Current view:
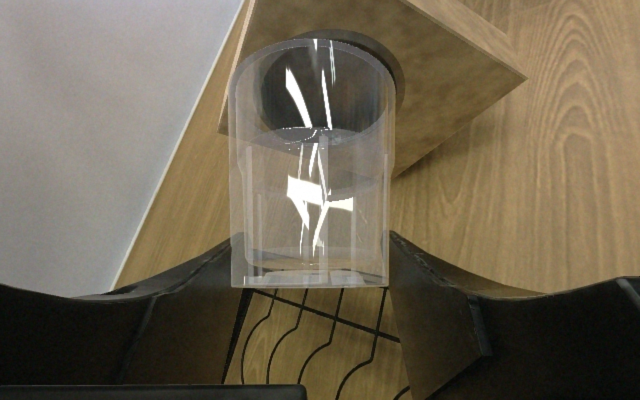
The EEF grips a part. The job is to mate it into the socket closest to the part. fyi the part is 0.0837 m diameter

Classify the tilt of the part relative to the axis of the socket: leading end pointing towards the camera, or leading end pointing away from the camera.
towards
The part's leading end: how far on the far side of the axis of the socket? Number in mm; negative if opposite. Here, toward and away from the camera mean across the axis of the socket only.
-24.9
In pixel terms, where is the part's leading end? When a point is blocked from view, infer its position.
[312, 106]
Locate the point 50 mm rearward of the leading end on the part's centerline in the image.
[312, 197]
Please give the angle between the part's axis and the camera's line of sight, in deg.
54.1°
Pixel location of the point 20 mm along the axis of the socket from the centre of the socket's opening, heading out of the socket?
[329, 126]
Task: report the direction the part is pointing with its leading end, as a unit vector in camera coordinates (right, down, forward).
[-0.01, -0.95, 0.31]
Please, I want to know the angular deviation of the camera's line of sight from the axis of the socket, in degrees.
43.2°
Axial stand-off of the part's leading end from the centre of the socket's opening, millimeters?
28.7 mm
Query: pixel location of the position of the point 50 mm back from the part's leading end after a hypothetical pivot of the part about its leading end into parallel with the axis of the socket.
[312, 189]
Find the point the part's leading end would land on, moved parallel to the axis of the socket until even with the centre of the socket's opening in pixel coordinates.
[312, 69]
